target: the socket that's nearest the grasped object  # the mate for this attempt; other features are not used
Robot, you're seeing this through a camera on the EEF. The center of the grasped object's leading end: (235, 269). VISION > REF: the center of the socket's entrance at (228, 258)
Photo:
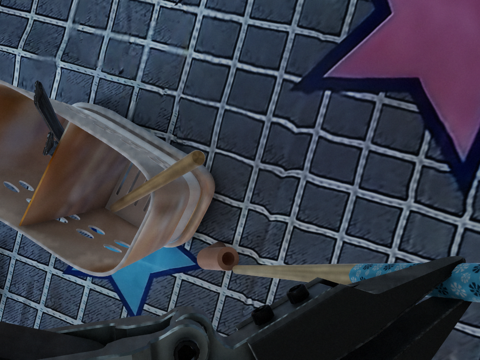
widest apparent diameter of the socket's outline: 14 px
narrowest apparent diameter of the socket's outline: 12 px
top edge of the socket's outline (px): (228, 251)
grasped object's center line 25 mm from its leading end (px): (246, 270)
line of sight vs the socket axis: 22°
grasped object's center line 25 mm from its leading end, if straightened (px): (250, 270)
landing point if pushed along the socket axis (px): (234, 269)
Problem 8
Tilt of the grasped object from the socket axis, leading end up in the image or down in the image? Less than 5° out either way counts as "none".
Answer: none
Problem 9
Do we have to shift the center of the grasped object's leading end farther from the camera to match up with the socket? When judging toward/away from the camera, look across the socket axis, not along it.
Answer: no
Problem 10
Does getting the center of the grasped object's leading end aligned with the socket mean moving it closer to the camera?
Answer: yes
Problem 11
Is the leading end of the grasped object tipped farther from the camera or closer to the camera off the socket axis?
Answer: farther
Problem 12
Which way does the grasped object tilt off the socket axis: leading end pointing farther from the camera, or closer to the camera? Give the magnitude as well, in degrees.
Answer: 7° farther
